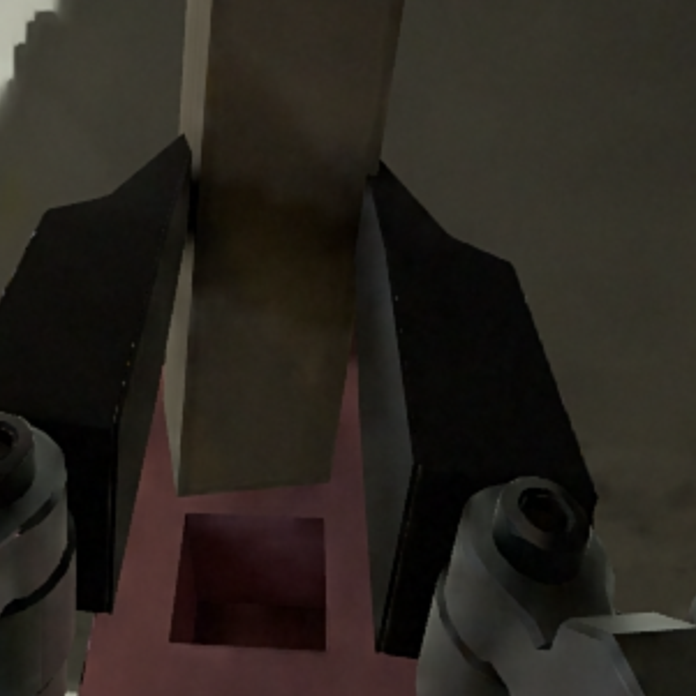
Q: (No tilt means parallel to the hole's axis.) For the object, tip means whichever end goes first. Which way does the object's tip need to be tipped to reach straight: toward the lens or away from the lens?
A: Away from the lens, by 6.4°.
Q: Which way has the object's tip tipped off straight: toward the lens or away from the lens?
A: Toward the lens, by 6.4°.
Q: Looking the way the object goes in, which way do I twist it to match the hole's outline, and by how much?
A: Clockwise, 14.4°
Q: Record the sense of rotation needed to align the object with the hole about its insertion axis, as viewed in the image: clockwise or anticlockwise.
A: clockwise
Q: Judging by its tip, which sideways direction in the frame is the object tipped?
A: Left
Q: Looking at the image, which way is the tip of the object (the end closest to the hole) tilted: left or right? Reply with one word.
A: left
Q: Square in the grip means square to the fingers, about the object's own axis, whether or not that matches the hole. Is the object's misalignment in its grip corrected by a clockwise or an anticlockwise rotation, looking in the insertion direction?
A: Clockwise
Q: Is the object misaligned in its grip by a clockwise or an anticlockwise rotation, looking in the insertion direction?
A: Anticlockwise
